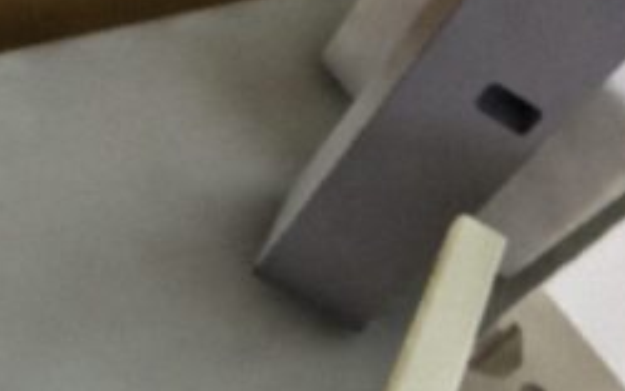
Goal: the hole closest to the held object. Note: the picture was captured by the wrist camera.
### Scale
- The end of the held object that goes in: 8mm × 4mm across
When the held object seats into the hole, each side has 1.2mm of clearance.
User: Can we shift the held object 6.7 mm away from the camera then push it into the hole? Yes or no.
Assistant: No. That move goes the wrong way. Swing the held object's tail end 6 degrees right and 3 degrees towards the camera, pivoting on its leading end. Twist it 5 degrees clockwise, as seen from its tail end. Move the held object 6.7 mm towards the camera. Then push it straight in.

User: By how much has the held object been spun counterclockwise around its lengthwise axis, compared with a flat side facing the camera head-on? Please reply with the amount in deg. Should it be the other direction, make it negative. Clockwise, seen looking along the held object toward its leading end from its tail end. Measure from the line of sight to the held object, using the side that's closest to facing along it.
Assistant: -14
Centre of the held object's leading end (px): x=479, y=230
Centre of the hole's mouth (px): x=508, y=109
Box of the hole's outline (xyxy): [471, 80, 546, 137]
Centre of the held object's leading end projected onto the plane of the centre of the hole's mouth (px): x=499, y=140
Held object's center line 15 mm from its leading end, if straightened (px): x=463, y=307
